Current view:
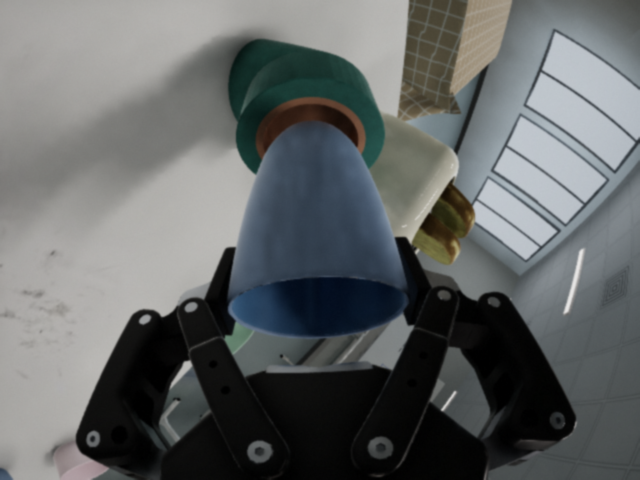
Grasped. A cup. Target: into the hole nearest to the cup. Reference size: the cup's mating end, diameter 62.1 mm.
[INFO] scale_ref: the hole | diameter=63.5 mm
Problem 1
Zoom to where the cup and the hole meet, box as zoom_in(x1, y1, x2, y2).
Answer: zoom_in(100, 100, 440, 440)
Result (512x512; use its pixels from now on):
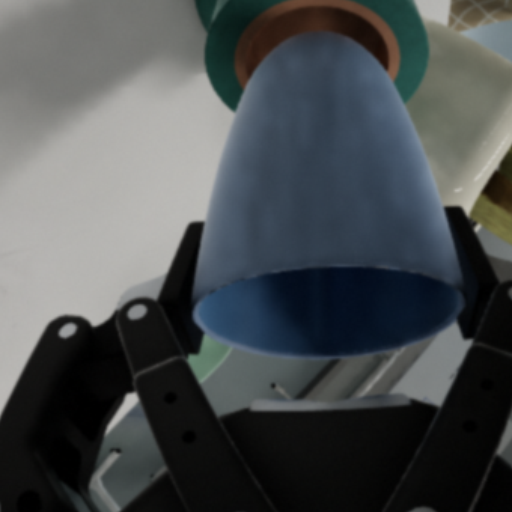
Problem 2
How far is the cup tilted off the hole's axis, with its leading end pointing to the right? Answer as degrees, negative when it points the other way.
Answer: 0.2
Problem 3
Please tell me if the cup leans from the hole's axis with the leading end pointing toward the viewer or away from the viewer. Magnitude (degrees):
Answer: Away, 4.0 degrees
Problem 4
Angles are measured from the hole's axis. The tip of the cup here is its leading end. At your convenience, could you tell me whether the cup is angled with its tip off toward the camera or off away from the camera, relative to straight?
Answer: Away
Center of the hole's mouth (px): (317, 66)
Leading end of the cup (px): (318, 75)
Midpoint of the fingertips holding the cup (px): (325, 221)
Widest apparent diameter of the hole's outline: 144 px
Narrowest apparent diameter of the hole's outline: 109 px
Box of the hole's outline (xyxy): [245, 6, 389, 115]
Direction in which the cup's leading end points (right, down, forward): [-0.04, -0.82, 0.57]
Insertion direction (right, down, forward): [-0.05, -0.86, 0.51]
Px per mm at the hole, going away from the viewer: 1.7
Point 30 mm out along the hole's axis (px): (319, 114)
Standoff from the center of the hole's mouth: 0.005 m
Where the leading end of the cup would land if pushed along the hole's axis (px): (318, 68)
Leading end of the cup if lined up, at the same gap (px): (317, 74)
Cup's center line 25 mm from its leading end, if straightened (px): (320, 117)
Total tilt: 4.0 degrees
